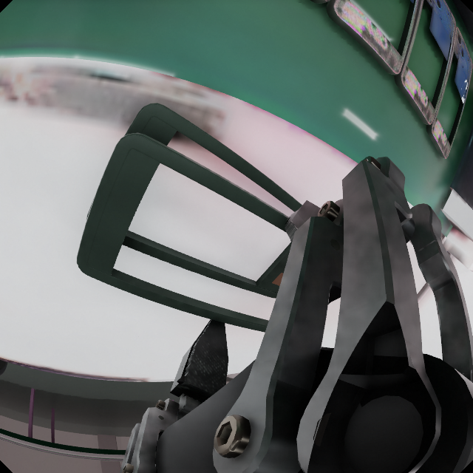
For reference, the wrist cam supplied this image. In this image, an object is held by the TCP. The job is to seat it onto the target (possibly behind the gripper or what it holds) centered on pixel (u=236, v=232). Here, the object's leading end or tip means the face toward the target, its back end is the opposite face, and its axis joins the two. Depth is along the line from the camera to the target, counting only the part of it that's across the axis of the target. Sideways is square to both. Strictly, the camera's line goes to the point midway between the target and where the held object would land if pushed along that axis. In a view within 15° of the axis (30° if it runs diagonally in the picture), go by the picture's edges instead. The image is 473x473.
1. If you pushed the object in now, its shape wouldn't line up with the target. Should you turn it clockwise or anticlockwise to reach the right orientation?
Turn it clockwise.

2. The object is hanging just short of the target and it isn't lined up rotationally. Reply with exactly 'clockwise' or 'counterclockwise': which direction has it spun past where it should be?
counterclockwise

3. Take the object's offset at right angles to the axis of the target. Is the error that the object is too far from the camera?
Yes

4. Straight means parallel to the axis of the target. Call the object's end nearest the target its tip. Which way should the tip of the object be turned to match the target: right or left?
Left

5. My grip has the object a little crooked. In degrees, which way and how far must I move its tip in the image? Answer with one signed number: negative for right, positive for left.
2°

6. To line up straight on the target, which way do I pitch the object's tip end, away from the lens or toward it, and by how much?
Toward the lens, 8°

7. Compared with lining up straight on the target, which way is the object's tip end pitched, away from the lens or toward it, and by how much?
Away from the lens, 8°

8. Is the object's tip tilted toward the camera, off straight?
No.

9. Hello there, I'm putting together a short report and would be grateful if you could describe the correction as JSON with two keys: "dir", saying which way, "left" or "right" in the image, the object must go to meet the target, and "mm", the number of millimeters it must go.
{"dir": "right", "mm": 8}

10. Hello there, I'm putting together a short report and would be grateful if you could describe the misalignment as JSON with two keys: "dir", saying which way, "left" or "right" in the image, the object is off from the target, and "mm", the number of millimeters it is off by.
{"dir": "left", "mm": 8}

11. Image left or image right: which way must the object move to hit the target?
Image right
